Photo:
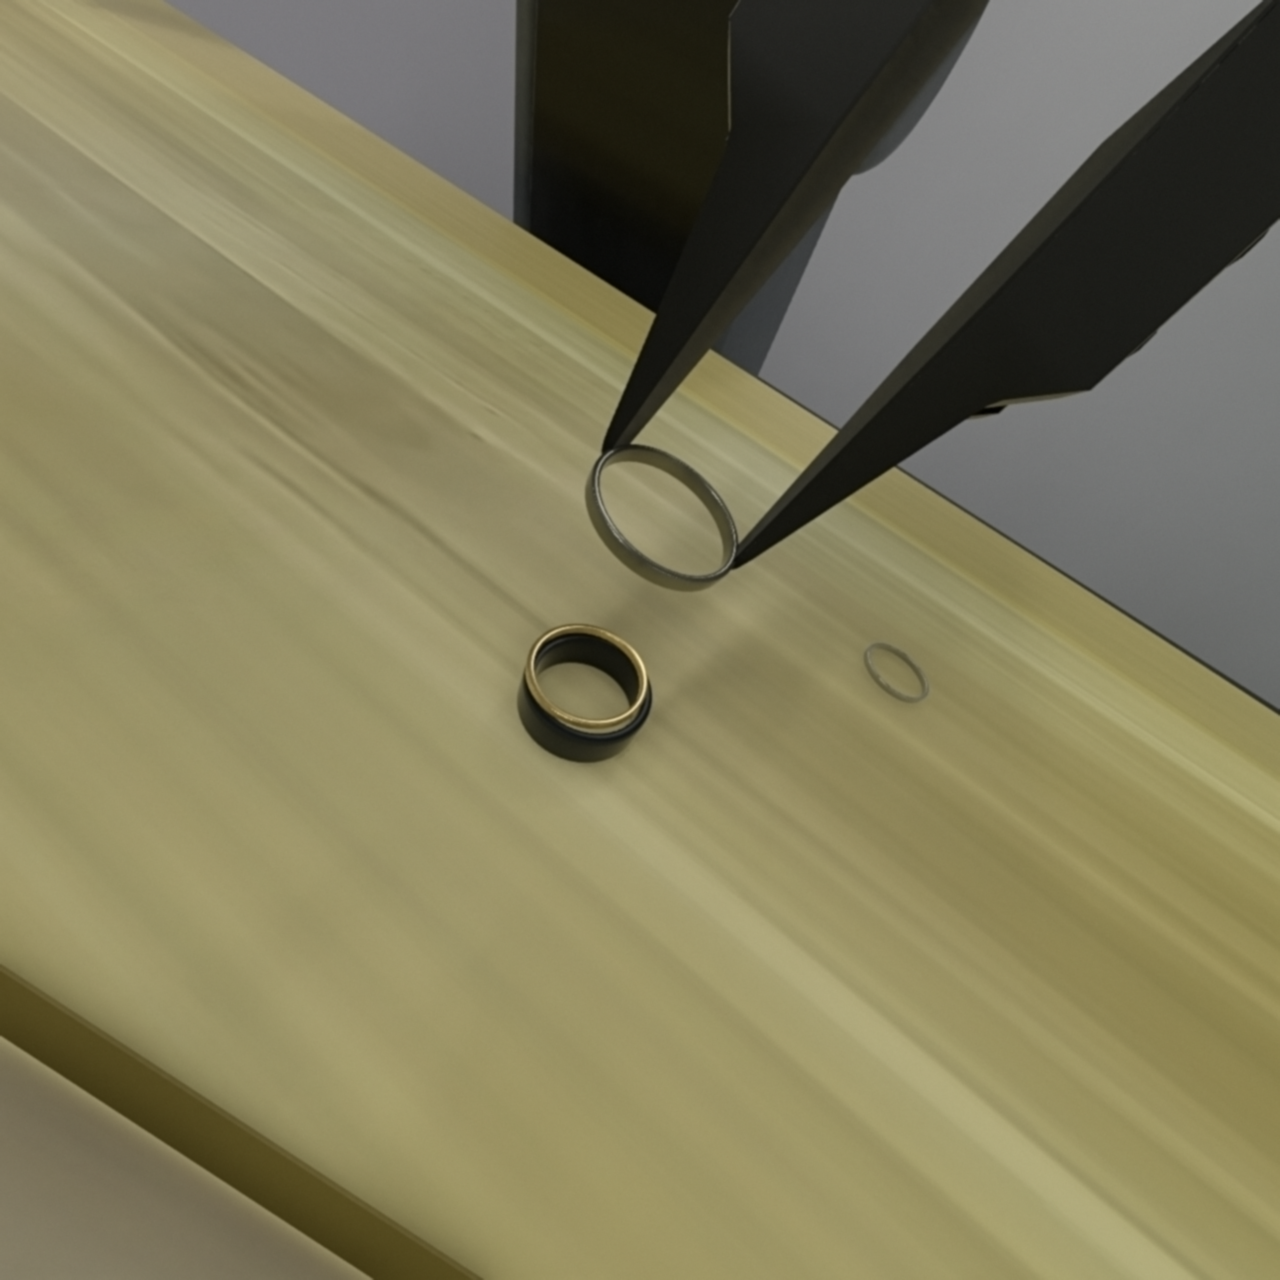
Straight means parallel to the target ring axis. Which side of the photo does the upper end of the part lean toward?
The right.
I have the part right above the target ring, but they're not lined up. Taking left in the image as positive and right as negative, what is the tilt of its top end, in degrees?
-12°
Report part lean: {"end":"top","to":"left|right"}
{"end":"top","to":"right"}
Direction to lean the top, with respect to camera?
Away from the camera.
